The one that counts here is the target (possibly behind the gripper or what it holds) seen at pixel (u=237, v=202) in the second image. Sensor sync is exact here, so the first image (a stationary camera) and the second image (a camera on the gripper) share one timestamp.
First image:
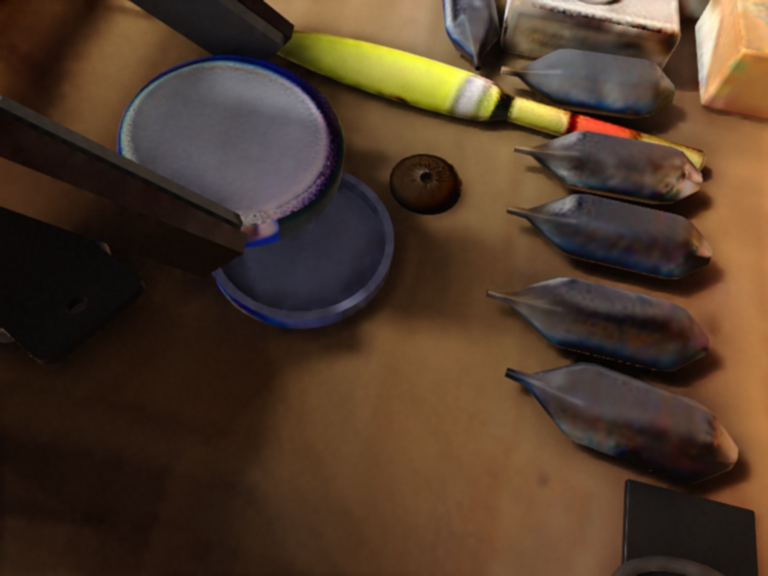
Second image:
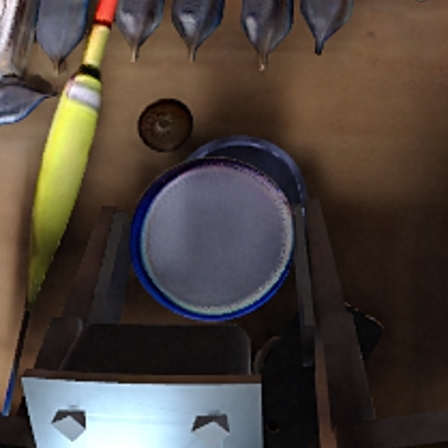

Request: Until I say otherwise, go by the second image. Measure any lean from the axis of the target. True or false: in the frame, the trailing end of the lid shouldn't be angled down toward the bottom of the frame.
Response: False
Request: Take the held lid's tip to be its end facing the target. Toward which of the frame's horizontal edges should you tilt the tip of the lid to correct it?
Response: Toward the top edge
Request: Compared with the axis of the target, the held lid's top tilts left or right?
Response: Right
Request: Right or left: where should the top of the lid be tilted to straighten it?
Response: left
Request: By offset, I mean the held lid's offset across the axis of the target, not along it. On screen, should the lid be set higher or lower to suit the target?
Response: higher
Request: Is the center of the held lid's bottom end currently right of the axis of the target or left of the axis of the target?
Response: Left
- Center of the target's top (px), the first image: [301, 235]
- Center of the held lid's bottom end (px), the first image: [236, 154]
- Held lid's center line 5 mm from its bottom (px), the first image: [234, 139]
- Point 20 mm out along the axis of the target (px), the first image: [298, 182]
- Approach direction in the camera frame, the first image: [-0.08, 0.48, 0.87]
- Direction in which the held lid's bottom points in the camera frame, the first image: [-0.16, 0.44, 0.88]
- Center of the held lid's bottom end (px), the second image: [212, 239]
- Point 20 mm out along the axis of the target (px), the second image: [231, 188]
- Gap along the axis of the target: 1.96 cm
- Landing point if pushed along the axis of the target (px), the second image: [220, 247]
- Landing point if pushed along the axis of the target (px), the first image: [245, 208]
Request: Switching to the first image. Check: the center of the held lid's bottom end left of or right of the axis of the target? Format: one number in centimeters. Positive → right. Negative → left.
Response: -1.23
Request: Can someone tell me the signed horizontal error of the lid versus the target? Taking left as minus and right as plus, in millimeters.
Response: -12.3 mm
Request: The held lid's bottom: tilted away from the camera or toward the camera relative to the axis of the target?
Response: Away
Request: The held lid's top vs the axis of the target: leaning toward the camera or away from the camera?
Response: Toward
